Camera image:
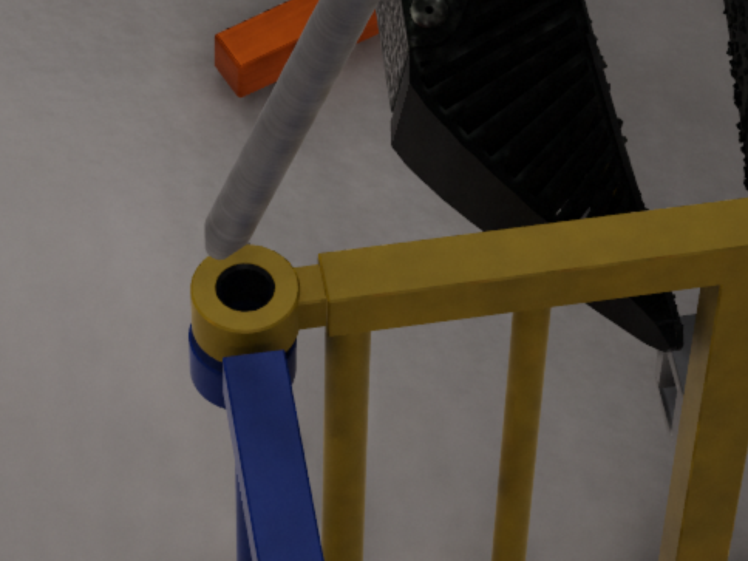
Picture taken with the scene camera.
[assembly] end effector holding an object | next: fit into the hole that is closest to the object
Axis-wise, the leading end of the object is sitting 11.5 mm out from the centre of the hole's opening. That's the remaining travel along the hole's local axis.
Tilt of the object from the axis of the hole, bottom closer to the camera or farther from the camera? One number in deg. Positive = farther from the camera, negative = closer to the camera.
7
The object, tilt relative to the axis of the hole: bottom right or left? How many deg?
left, 15°
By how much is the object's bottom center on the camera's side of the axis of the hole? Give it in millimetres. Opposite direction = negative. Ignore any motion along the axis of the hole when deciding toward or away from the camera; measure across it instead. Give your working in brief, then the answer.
Bottom at (218, 247), hole at (245, 287)
Gap along the axis ≈ 11.5 mm
Pushed straight in, it lands at (219, 301)
Its miss has a component of 13.8 px closer to the camera
Scale that way ≈ 6.39 px/mm
Offset = 13.8 / 6.39 = 2.2 mm
Answer: 2.2
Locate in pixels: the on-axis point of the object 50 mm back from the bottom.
(328, 39)
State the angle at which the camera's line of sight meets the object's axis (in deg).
32°
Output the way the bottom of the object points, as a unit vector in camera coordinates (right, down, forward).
[-0.28, 0.45, 0.85]
